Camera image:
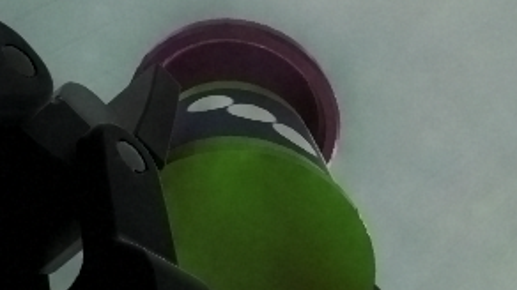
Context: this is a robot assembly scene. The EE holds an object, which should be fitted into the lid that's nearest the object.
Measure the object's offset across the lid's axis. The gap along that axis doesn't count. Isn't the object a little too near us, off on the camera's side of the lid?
No
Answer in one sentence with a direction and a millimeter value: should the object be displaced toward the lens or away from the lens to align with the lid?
It should be displaced 4.5 mm toward the lens.
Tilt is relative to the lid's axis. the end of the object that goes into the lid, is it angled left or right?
left
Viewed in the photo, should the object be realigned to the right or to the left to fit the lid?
Left
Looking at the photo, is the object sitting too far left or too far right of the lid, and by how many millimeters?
Too far right, 0.9 mm
